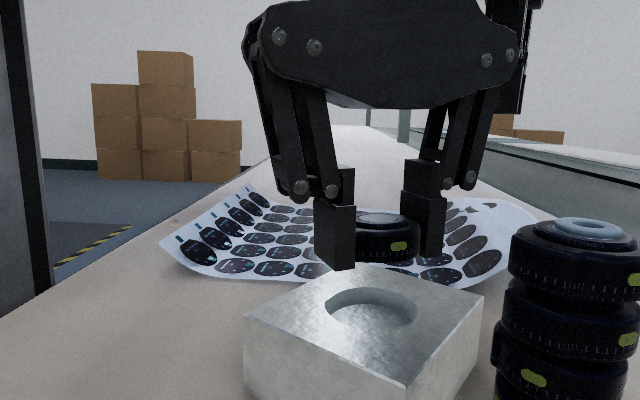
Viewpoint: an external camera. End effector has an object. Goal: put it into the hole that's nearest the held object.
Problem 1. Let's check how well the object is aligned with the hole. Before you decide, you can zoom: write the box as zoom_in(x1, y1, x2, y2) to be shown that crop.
zoom_in(310, 190, 490, 370)
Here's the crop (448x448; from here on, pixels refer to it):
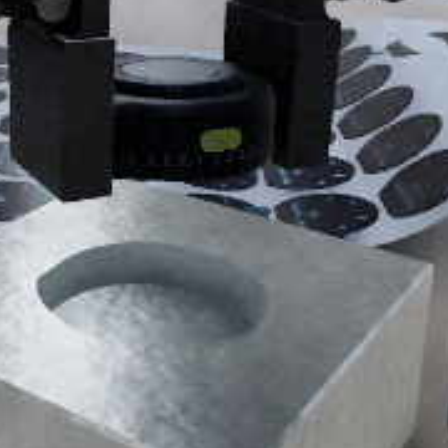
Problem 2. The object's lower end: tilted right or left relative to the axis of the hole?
right
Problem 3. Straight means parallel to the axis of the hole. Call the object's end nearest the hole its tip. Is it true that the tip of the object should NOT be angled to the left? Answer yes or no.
no
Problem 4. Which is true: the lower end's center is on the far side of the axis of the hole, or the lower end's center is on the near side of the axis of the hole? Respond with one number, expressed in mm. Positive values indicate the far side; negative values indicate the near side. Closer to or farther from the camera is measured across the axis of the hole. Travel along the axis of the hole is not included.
4.3
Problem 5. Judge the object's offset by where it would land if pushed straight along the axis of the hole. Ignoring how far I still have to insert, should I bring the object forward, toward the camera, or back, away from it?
I should bring it forward.
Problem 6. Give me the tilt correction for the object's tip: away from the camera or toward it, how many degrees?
Away from the camera, 2°
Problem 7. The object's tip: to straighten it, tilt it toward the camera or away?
Away, by 2°.
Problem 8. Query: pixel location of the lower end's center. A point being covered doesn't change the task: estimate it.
[163, 152]
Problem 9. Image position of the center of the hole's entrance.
[151, 289]
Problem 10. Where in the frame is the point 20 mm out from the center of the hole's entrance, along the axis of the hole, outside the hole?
[159, 158]
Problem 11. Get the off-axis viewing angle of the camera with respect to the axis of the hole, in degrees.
64
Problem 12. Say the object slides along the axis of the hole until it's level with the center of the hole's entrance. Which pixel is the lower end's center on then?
[155, 276]
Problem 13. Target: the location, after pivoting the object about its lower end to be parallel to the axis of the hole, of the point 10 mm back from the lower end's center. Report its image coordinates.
[167, 85]
